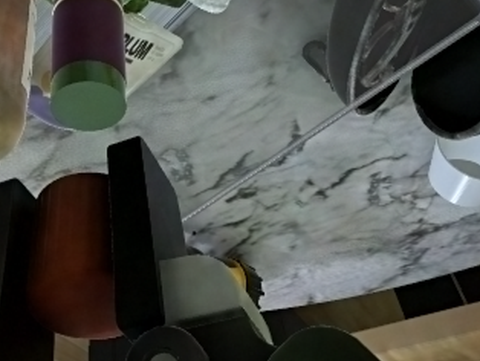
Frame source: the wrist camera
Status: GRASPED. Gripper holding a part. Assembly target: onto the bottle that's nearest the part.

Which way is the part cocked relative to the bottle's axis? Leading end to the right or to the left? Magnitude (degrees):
right, 1°
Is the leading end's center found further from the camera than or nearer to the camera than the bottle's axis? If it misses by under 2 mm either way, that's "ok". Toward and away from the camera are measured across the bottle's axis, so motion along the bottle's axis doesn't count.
nearer
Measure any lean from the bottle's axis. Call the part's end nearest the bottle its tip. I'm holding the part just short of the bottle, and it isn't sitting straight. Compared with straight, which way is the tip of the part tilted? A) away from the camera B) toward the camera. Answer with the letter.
A
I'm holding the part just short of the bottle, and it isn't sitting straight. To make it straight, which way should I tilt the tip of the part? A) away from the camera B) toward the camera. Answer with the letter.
B
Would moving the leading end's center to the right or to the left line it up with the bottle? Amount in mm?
left, 0.5 mm
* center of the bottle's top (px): (88, 107)
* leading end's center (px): (90, 209)
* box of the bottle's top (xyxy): [49, 81, 126, 131]
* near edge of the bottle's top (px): (88, 81)
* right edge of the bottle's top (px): (127, 107)
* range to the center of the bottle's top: 15.6 cm
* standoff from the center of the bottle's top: 34.9 mm
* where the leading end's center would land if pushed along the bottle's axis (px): (90, 87)
